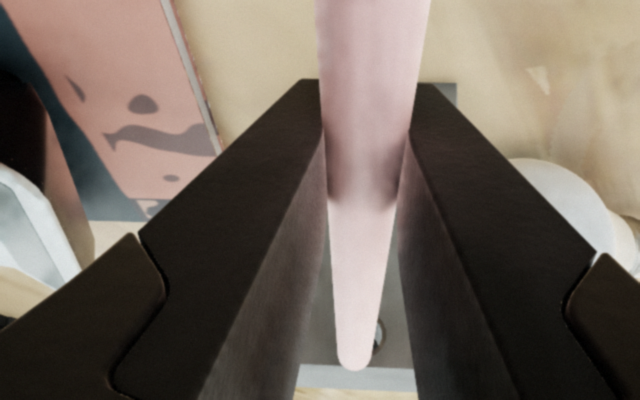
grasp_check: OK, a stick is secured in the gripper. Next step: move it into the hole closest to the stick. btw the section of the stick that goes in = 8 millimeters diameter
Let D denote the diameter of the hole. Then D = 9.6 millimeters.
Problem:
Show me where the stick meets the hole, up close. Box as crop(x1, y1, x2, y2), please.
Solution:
crop(260, 250, 410, 400)
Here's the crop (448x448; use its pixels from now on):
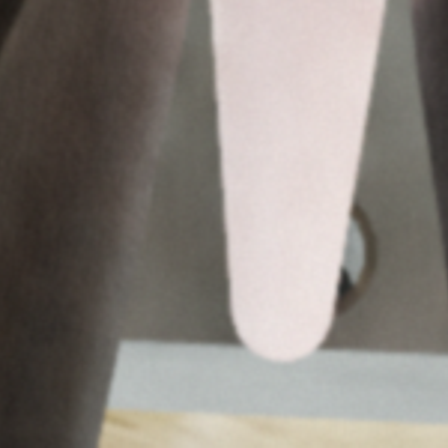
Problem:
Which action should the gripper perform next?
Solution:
Move the stick 2.2 mm right and 6.8 mm up in the image. Then push it straight in.
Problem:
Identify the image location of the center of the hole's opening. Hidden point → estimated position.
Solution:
(306, 251)
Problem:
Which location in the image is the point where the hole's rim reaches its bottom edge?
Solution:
(307, 309)
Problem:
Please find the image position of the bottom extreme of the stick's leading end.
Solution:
(282, 364)
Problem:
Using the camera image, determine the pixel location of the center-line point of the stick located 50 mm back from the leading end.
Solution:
(290, 149)
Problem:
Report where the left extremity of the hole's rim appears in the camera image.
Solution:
(248, 251)
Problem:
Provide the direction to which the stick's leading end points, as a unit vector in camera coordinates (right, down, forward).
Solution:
[0.03, 0.39, 0.92]
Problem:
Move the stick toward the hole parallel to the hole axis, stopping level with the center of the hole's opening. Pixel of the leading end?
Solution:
(281, 332)
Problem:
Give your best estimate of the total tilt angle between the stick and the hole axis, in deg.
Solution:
0°
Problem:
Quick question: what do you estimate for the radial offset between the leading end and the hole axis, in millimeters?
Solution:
7.1 mm
